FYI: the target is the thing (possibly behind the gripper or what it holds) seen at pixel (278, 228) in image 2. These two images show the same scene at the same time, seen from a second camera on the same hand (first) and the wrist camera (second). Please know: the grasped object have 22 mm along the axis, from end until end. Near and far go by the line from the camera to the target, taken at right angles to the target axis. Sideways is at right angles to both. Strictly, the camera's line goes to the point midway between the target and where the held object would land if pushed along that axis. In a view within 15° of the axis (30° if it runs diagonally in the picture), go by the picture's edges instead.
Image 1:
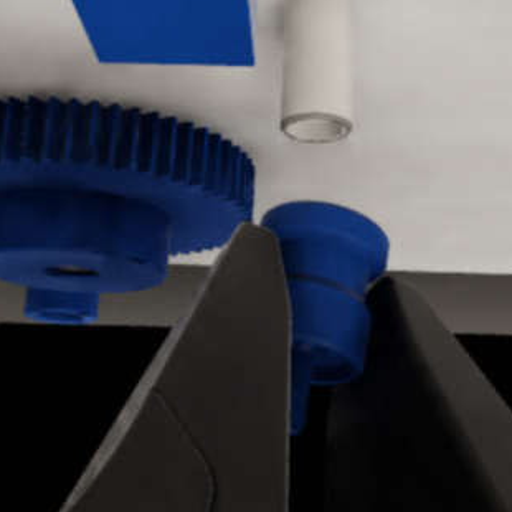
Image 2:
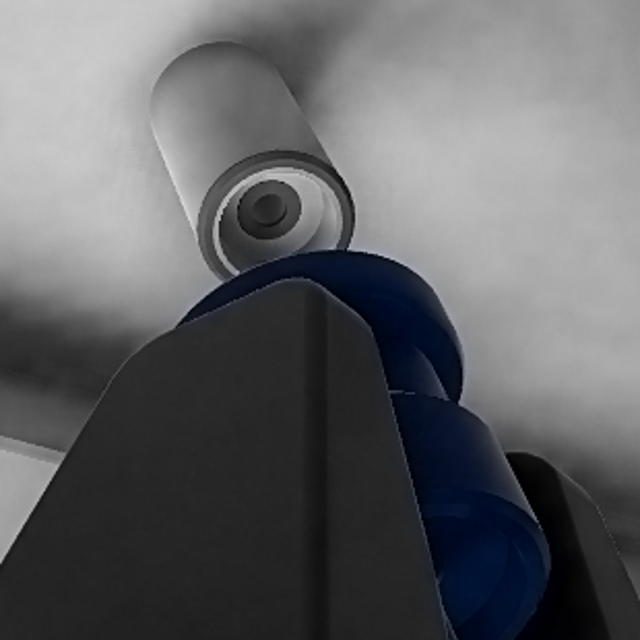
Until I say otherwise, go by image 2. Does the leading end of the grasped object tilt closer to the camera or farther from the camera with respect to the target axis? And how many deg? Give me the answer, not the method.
Closer, 15°

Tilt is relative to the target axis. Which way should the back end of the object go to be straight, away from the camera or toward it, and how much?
Toward the camera, 15 degrees.

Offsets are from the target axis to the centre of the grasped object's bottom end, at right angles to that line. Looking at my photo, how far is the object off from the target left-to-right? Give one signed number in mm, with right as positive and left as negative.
-2.0 mm

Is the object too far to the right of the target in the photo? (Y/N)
N
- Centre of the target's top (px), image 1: (315, 130)
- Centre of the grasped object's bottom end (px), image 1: (325, 232)
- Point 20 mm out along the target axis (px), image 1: (311, 301)
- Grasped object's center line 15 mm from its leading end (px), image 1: (298, 360)
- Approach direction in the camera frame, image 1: [0.03, -0.94, 0.35]
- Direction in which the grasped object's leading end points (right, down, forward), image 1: [0.20, -0.83, 0.52]
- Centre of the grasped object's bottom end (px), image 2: (297, 362)
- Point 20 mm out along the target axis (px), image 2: (374, 422)
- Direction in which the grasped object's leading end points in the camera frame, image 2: [-0.21, -0.59, 0.78]
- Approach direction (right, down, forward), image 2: [-0.13, -0.37, 0.92]
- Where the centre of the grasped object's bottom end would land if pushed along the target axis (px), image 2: (244, 246)
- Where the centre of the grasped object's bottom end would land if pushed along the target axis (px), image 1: (327, 126)

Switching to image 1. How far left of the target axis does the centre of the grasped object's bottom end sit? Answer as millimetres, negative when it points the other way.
-1.3

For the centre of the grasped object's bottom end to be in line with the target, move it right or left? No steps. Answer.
Left
